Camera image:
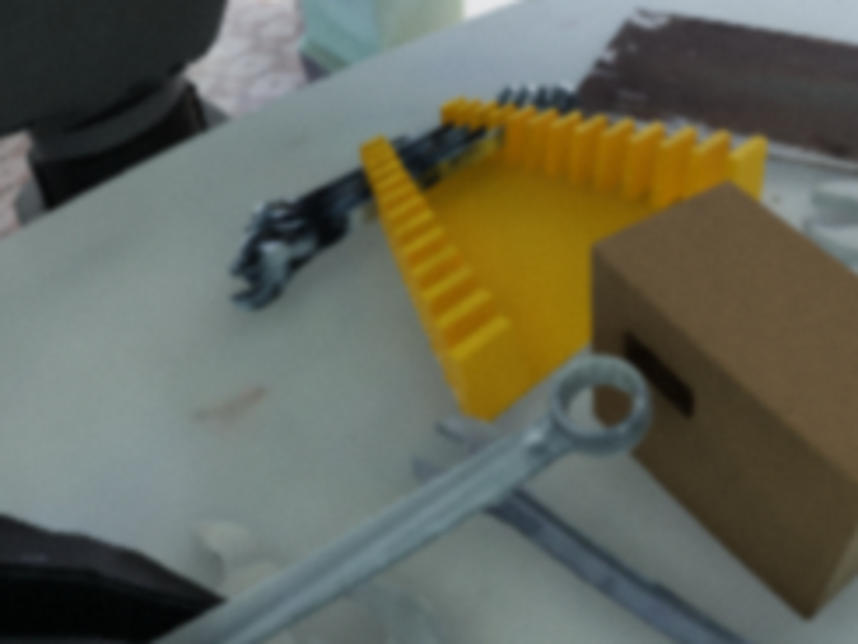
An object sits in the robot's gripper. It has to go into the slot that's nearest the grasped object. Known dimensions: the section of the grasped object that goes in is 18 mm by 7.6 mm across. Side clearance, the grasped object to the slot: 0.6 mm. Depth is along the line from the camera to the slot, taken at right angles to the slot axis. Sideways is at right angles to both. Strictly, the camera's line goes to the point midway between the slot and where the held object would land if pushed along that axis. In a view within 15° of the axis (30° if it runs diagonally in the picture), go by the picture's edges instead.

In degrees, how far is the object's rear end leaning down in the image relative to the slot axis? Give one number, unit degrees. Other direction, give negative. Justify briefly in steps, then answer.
Leading end at [641, 380]
50 mm back along its center line: [400, 530]
If it were straight, that would be at [395, 523]
The difference has a component of 8.3 px down in the image
At about 6.4 px/mm, that's 8.3 / 6.4 = 1.3 mm
Its rear end leans asin(1.3 / 50) = 1° that way, so its leading end points up in the image
Answer: +1
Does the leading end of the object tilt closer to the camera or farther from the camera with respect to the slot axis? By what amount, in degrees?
8 degrees closer
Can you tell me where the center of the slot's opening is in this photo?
[657, 373]
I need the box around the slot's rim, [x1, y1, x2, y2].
[623, 325, 695, 422]
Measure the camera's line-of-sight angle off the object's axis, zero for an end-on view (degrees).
74
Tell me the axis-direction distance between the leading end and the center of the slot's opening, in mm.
3.1
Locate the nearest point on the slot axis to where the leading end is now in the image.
[644, 381]
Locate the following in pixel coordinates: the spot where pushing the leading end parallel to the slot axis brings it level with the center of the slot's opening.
[654, 372]
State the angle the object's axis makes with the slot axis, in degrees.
9
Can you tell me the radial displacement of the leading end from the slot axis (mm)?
0.7
